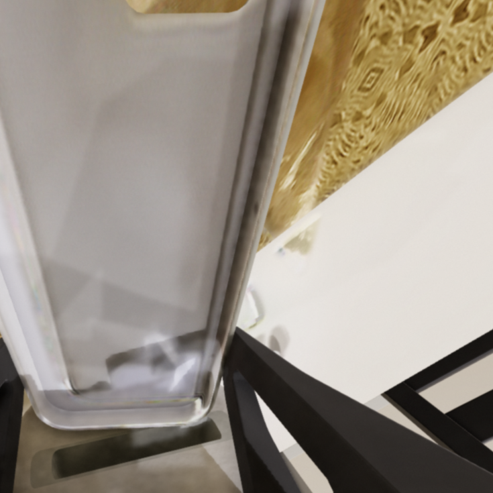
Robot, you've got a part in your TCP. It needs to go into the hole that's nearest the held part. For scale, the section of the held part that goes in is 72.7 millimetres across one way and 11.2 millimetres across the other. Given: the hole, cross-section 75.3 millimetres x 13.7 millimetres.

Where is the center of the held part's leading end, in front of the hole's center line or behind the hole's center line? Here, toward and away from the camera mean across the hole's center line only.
behind
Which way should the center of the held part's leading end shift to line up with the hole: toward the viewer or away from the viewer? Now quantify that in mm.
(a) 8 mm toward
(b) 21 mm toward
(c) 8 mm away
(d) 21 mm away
a
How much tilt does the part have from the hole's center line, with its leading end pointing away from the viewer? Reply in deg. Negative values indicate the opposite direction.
0
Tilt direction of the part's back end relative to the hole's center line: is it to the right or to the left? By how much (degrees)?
left, 1 degree
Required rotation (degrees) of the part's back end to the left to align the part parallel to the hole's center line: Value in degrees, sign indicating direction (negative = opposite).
-1
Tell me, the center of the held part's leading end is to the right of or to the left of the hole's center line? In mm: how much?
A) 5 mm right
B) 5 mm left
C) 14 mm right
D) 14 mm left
B
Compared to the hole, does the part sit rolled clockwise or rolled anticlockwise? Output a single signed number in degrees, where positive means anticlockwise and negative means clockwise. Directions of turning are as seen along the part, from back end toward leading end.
-13
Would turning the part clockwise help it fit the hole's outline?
No.
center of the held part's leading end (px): (126, 420)
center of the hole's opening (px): (138, 444)
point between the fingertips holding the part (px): (122, 343)
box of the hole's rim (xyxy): [50, 414, 223, 480]
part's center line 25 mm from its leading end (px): (124, 379)
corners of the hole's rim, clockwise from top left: (50, 451), (210, 414), (223, 438), (52, 480)
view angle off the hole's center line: 33 degrees
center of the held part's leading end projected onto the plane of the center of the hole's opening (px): (126, 429)
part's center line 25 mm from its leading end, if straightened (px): (125, 379)
